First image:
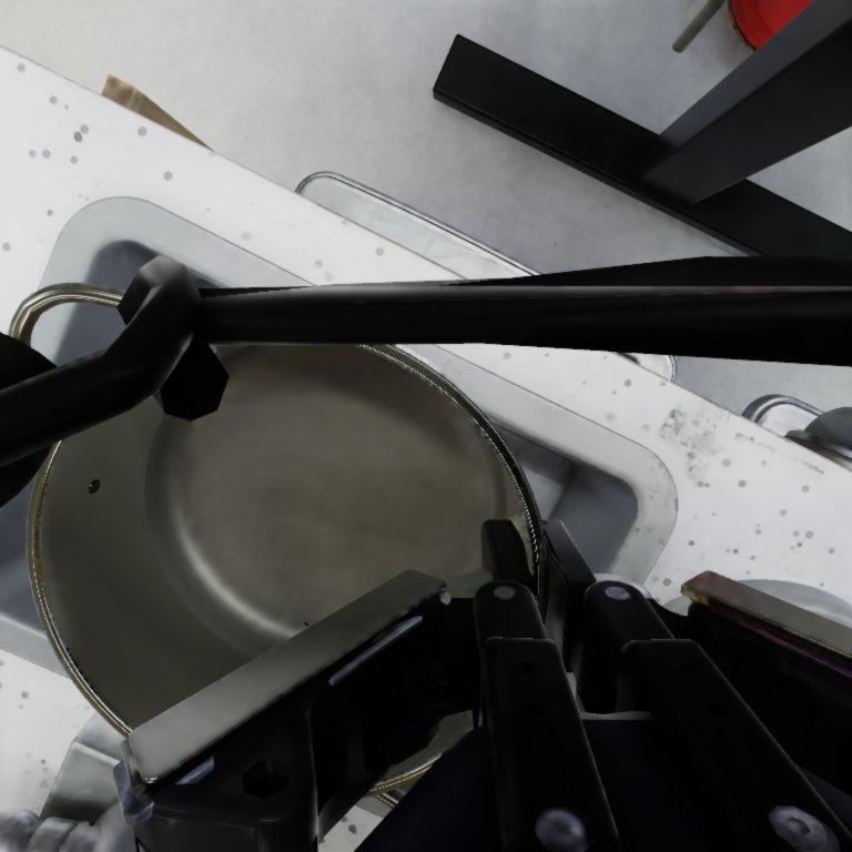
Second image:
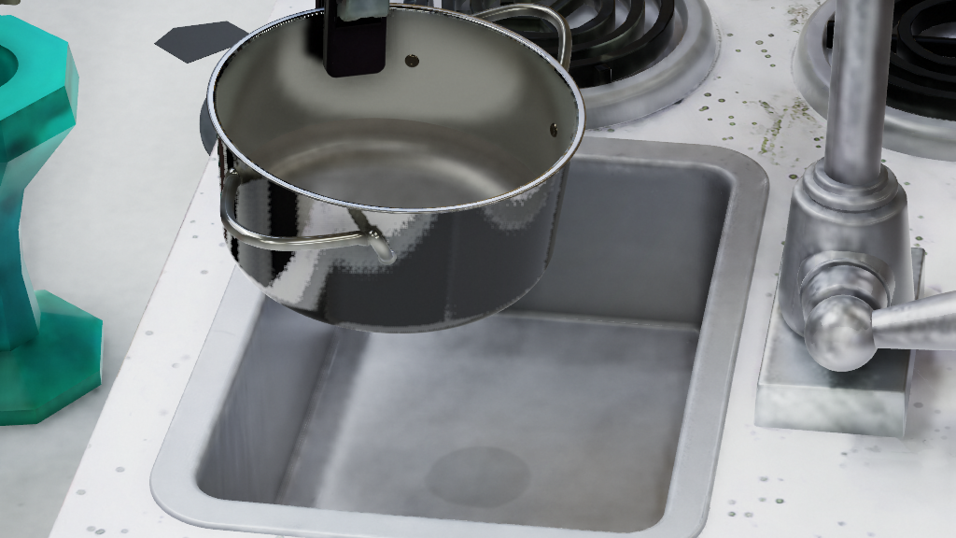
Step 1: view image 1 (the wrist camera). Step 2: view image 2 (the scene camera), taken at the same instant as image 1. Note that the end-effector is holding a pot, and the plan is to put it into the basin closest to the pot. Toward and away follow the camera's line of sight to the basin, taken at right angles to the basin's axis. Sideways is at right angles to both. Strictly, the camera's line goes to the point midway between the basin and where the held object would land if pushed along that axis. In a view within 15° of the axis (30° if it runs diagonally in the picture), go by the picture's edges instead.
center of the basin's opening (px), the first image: [298, 547]
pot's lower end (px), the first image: [334, 498]
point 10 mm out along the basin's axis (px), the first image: [292, 556]
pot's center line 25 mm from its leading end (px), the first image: [316, 527]
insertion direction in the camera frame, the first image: [0.02, -0.16, 0.99]
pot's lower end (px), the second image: [387, 247]
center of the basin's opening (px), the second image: [477, 321]
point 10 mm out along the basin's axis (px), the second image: [476, 297]
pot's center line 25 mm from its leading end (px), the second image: [391, 188]
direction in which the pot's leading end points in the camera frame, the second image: [-0.07, 0.81, 0.59]
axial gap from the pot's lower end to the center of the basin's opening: 25 mm
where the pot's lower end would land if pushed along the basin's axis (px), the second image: [390, 306]
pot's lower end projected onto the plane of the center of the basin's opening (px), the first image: [345, 480]
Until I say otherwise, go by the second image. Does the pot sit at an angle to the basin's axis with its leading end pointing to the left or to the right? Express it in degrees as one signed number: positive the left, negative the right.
5.3
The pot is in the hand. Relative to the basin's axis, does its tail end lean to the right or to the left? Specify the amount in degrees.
right, 5.3°
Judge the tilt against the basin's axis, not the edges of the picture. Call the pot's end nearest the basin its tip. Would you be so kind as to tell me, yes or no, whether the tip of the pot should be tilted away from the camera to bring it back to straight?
No
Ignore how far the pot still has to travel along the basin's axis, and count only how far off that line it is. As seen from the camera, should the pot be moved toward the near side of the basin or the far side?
near
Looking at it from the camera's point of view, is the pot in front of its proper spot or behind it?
behind
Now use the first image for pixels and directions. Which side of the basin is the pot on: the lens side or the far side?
the lens side
